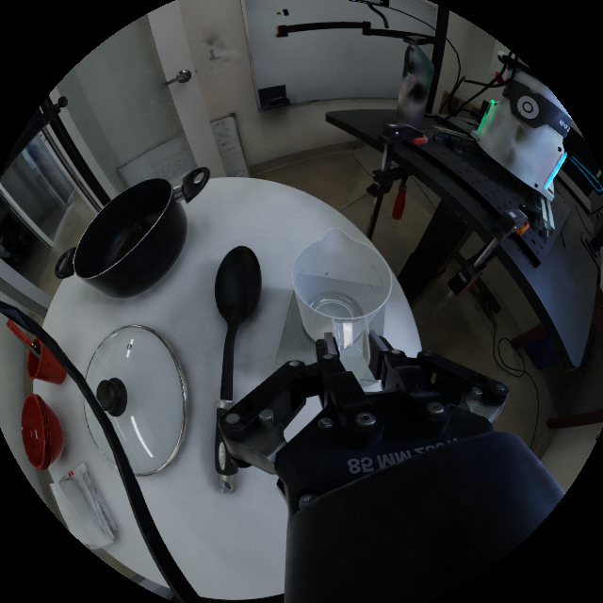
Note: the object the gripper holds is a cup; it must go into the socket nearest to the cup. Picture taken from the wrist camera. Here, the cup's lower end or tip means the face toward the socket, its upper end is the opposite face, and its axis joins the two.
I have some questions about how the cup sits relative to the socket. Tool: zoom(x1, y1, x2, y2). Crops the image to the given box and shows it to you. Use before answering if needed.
zoom(270, 260, 400, 390)
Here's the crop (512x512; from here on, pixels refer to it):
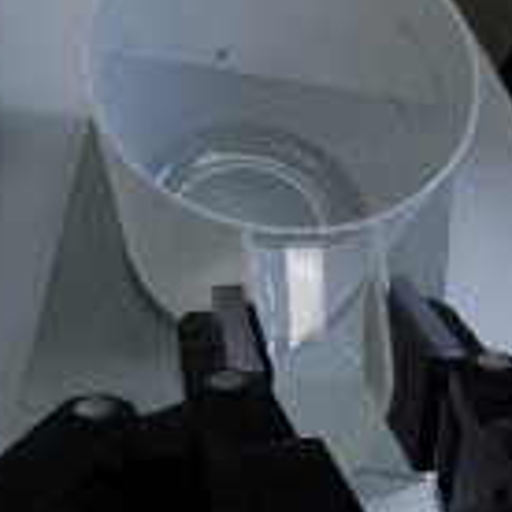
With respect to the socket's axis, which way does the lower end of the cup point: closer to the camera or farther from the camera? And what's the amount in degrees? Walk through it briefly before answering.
If it were straight, the cup would be seen about 22° from end-on
It's seen about 26° from end-on
Its upper end leans 26 - 22 = 4° farther from the camera, so its lower end points closer to the camera
Answer: 4 degrees closer
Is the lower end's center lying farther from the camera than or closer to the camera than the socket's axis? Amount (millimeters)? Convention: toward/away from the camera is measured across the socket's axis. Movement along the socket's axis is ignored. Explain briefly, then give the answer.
Lower end at (246, 235), socket at (247, 234)
Gap along the axis ≈ 8.4 mm
Pushed straight in, it lands at (244, 245)
Its miss has a component of 11.9 px closer to the camera
Scale that way ≈ 3.19 px/mm
Offset = 11.9 / 3.19 = 3.7 mm
Answer: 3.7 mm closer
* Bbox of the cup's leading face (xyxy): [137, 142, 353, 338]
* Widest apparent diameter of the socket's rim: 252 px
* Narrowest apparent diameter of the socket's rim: 233 px
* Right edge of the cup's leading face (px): (352, 258)
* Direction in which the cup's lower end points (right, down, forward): [0.03, 0.51, 0.86]
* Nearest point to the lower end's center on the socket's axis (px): (250, 223)
